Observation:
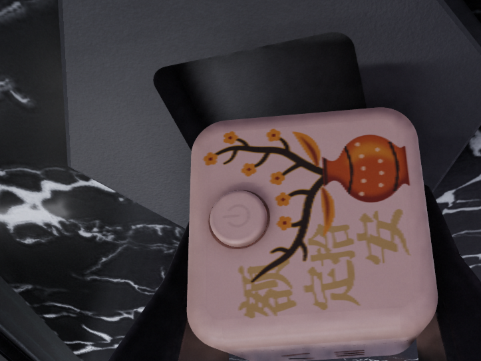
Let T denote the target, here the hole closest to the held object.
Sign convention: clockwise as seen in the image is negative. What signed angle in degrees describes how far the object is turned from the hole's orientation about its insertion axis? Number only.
-7
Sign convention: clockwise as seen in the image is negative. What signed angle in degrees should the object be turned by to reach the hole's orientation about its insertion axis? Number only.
7
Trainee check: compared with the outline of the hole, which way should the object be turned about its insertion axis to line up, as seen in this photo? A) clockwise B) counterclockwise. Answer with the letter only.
B
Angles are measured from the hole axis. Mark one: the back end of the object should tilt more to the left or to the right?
left
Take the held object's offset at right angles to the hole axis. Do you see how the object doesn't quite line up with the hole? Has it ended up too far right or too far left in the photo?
It's ended up too far right.
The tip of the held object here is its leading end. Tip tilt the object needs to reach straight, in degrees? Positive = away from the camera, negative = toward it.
+20°
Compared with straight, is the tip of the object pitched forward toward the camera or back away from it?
The tip is pitched forward toward the camera.
